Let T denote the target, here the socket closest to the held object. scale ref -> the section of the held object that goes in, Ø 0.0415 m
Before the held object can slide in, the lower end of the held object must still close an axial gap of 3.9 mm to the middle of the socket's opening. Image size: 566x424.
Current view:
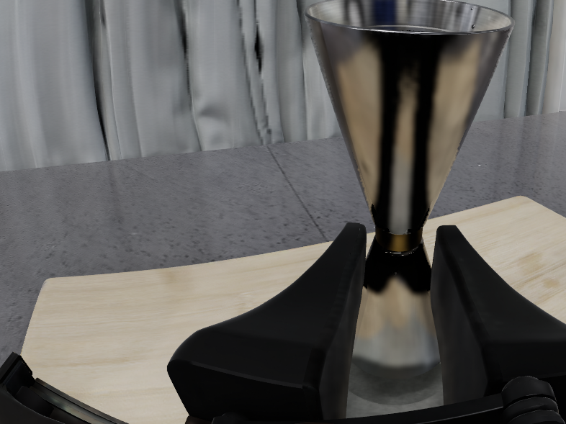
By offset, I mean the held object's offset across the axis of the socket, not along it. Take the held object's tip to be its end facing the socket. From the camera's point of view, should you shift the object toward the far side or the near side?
The near side
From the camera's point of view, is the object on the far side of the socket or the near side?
The far side
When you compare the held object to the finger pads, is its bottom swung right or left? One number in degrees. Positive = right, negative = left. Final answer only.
1
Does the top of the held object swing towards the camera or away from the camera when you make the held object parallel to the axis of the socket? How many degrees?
10° away
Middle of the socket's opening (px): (393, 357)
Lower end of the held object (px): (395, 331)
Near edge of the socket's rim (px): (392, 405)
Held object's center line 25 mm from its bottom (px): (396, 289)
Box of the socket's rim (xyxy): [332, 318, 454, 405]
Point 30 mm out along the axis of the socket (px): (394, 295)
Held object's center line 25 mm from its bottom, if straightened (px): (396, 280)
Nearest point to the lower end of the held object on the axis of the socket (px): (393, 350)
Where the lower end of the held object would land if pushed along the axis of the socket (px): (395, 339)
